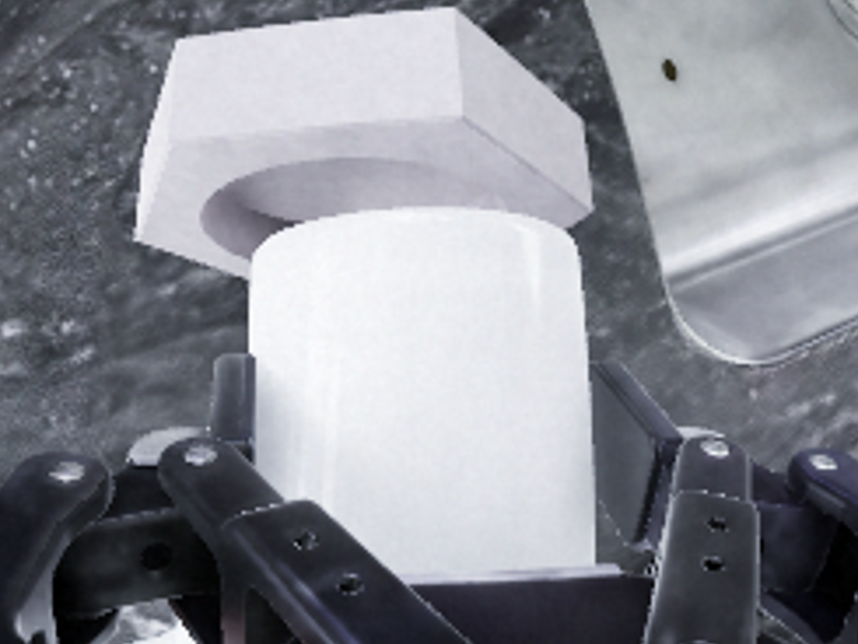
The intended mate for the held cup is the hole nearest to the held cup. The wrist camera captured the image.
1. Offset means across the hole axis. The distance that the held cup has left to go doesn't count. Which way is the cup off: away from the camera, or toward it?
toward

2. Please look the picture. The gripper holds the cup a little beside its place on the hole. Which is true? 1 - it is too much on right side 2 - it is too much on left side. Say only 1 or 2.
1

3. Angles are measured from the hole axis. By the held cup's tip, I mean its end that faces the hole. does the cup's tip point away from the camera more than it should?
no

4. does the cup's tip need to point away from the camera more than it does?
yes
